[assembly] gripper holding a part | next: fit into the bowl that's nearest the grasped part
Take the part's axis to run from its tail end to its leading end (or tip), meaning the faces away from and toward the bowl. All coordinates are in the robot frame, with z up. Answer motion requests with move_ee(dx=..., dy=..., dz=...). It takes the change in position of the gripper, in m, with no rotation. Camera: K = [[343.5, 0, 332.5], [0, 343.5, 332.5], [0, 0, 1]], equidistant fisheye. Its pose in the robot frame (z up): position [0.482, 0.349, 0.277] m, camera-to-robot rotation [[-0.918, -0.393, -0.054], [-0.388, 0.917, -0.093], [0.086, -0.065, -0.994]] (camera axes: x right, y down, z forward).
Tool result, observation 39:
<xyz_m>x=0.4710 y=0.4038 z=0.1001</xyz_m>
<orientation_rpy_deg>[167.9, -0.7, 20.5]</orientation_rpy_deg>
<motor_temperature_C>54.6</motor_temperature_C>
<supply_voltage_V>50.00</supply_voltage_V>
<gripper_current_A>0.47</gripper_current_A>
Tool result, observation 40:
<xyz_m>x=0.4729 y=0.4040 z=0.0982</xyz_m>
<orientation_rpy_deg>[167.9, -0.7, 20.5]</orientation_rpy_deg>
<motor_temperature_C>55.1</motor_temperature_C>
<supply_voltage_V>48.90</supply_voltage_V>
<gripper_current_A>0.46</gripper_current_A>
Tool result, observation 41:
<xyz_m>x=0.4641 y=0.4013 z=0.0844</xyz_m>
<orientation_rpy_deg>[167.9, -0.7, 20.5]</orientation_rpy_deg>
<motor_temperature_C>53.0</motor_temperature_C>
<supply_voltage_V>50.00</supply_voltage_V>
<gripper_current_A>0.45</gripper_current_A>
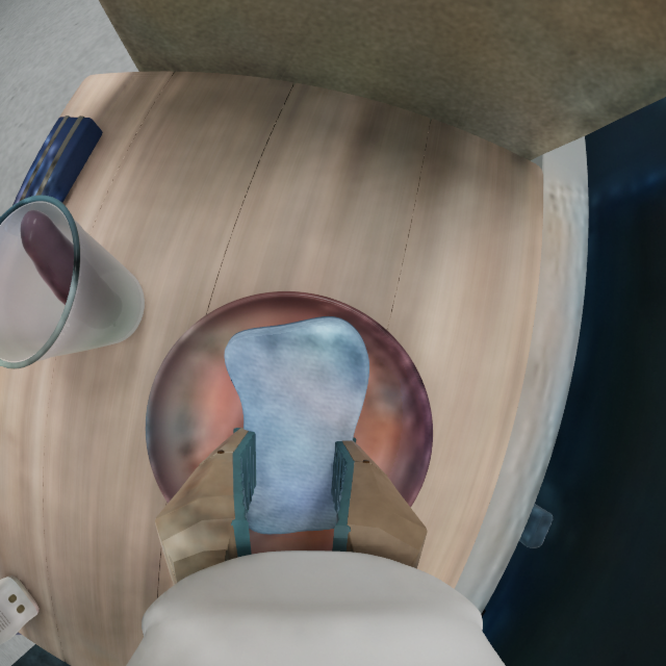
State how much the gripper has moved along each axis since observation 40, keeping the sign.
x=-0.0088 y=-0.0027 z=-0.0138
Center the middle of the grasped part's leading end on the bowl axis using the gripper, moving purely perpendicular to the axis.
move_ee(dx=0.0005, dy=0.0193, dz=0.0000)
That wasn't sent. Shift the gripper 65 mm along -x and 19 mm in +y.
move_ee(dx=-0.0650, dy=0.0190, dz=0.0000)
